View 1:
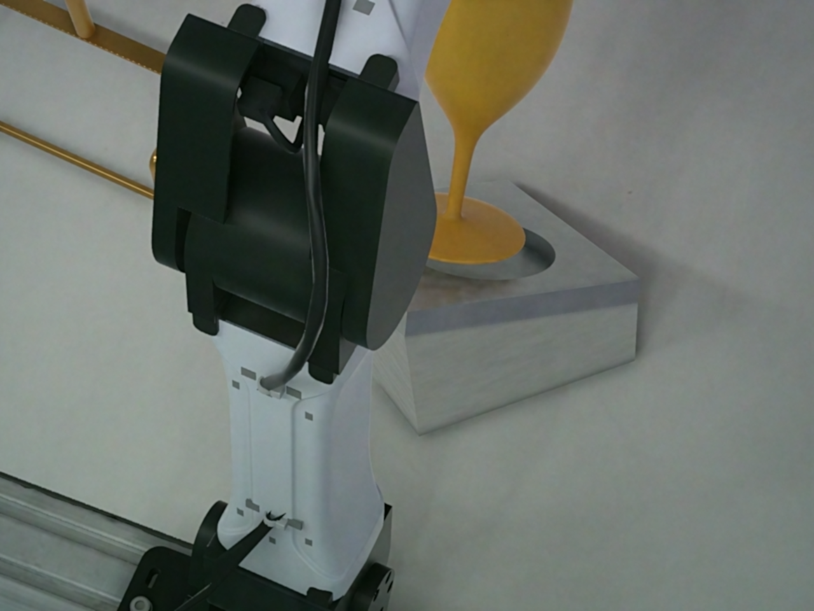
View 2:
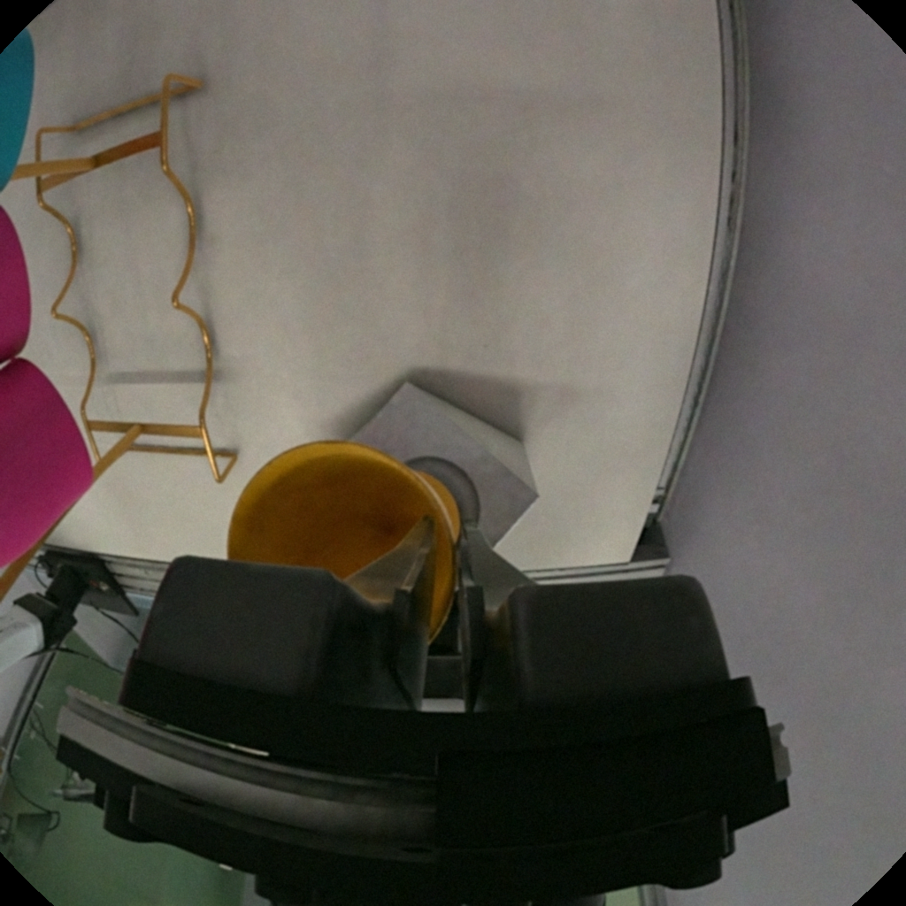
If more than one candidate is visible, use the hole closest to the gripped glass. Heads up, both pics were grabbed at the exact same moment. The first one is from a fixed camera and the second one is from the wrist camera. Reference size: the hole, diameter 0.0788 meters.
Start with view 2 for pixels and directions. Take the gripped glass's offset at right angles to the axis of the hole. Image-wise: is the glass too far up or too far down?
Too far down

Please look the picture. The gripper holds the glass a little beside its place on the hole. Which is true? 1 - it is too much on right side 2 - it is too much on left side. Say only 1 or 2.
2

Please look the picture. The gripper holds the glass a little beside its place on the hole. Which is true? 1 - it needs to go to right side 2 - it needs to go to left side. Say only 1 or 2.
1

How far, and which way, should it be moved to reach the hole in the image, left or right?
12.8 mm right

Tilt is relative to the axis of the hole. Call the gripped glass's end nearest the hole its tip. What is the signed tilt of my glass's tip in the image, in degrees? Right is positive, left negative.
-4°

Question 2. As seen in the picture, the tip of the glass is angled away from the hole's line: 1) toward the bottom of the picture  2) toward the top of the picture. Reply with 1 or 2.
2
